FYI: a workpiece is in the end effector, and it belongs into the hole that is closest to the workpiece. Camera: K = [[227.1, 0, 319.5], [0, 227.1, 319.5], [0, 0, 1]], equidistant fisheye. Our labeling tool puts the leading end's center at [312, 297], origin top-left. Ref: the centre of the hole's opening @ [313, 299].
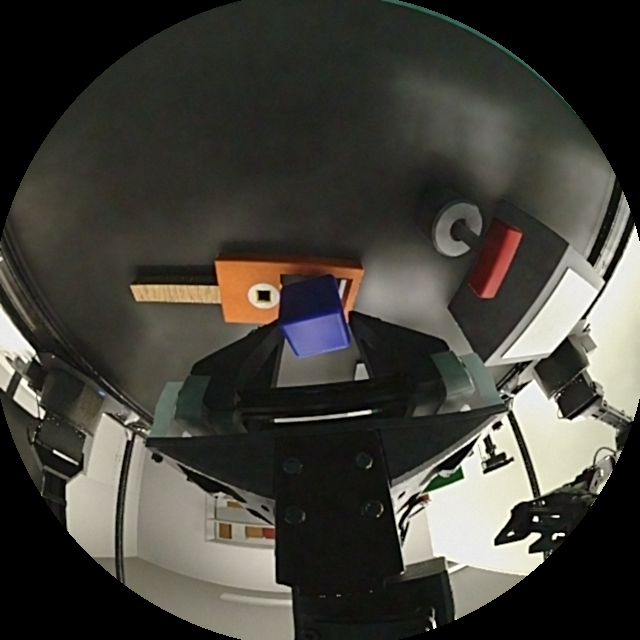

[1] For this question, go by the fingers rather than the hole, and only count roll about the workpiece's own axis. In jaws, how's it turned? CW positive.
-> -10.9°

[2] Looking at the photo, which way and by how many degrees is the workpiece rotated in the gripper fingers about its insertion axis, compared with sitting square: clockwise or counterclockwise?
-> counterclockwise, 10.9°

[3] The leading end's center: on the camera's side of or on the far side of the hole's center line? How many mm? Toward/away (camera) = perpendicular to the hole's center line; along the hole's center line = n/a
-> Camera's side, 6 mm

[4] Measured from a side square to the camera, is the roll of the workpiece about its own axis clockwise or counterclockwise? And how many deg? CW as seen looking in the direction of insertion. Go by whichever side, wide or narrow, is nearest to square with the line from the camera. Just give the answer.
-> Counterclockwise, 10.8°

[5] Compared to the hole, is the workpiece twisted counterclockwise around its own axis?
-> Yes

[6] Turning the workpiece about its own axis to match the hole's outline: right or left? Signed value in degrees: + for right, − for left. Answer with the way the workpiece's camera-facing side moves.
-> 22.4

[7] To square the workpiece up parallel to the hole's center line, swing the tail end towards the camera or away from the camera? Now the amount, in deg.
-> Away, 0.9°
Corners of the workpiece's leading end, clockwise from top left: [280, 285], [332, 271], [341, 309], [296, 320]
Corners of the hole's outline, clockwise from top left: [280, 273], [352, 278], [341, 320], [278, 317]
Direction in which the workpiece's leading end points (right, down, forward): [-0.09, -0.69, 0.72]
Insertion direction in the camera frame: [-0.08, -0.70, 0.71]
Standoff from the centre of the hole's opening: 5 mm
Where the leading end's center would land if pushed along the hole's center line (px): [312, 293]
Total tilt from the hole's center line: 0.9°
